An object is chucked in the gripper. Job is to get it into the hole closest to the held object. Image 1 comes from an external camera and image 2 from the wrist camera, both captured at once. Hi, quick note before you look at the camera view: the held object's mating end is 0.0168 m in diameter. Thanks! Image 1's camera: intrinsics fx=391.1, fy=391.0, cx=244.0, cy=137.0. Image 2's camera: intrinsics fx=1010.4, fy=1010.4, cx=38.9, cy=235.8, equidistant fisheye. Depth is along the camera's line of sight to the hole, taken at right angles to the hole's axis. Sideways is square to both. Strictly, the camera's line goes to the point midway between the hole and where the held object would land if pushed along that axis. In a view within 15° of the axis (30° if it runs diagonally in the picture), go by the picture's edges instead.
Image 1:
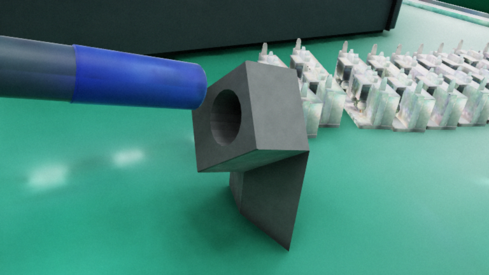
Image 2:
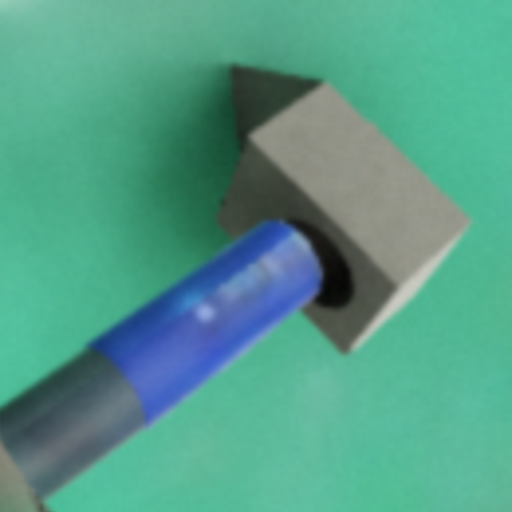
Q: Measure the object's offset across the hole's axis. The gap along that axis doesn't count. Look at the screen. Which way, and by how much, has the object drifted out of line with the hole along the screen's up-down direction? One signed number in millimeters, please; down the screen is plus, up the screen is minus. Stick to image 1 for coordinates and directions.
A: -9.8 mm

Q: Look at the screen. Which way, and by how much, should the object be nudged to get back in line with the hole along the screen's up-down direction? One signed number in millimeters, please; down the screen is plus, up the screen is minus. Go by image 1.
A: +9.8 mm

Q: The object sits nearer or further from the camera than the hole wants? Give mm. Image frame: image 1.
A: Further, 5.7 mm.

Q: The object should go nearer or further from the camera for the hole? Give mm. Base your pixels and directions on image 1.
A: Nearer, 5.7 mm.
